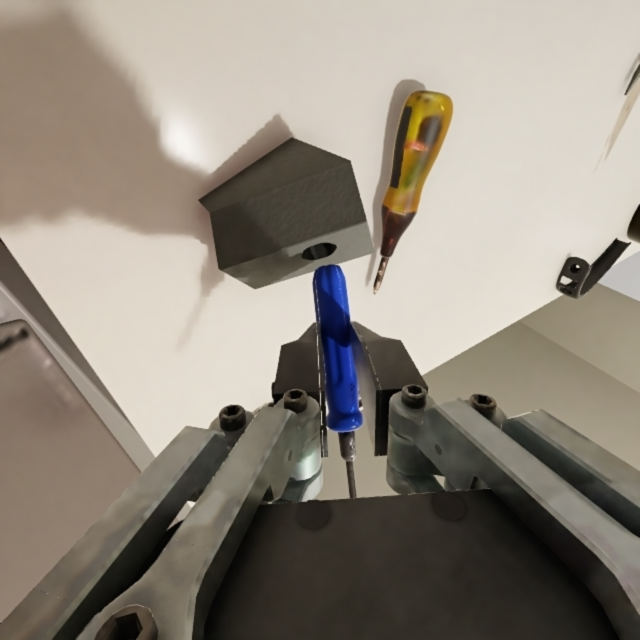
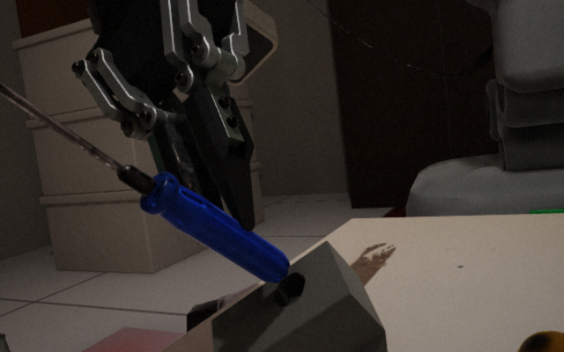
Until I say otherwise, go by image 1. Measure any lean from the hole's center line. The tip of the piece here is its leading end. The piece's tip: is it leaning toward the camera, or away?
toward
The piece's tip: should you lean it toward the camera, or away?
away
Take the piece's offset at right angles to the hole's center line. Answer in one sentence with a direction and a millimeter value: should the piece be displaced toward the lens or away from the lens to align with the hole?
It should be displaced 2.3 mm away from the lens.
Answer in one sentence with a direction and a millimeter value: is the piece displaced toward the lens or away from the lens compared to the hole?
It is displaced 2.3 mm toward the lens.
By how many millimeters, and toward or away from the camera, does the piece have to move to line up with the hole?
2.3 mm away from the camera.
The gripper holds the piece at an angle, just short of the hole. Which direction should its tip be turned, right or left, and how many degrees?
Left, 7 degrees
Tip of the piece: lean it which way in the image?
Left
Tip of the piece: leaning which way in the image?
Right
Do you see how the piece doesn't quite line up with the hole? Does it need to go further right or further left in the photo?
It needs to go further left.
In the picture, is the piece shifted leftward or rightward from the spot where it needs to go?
It's shifted rightward.
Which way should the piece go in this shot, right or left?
It should go left.
